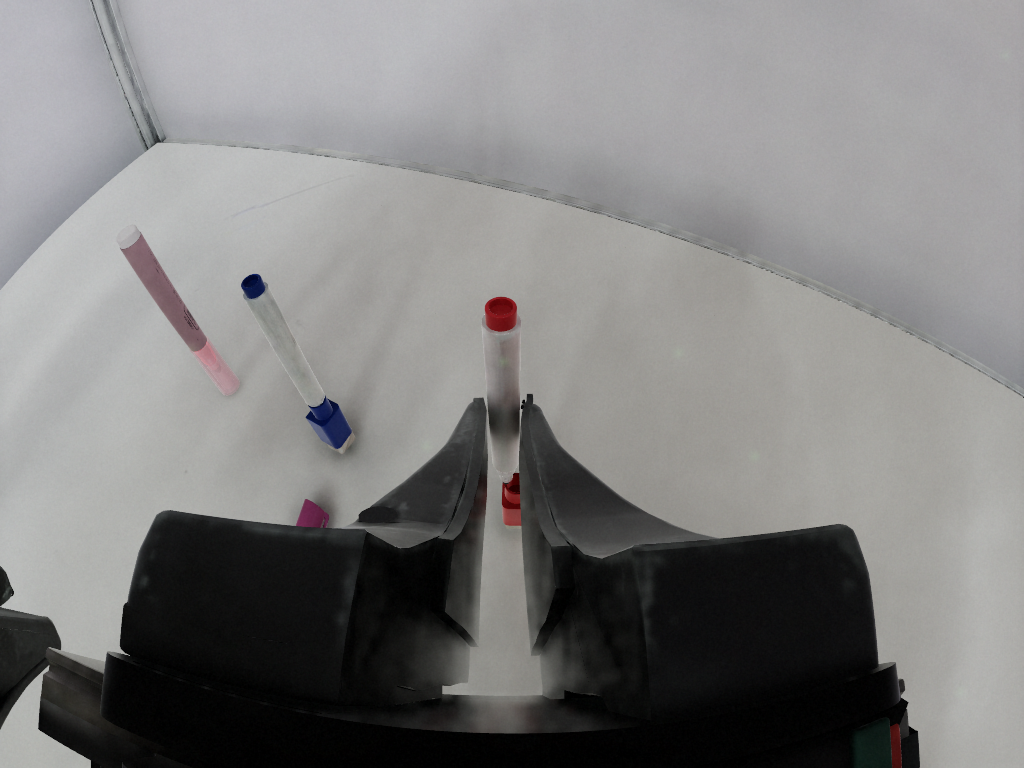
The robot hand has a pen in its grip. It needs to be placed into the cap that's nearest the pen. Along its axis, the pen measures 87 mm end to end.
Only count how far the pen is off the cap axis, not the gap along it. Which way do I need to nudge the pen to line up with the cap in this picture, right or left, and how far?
Right, 4 mm
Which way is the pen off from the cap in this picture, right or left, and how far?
Left, 4 mm
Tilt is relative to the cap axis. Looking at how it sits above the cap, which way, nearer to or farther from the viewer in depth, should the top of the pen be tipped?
Toward the viewer
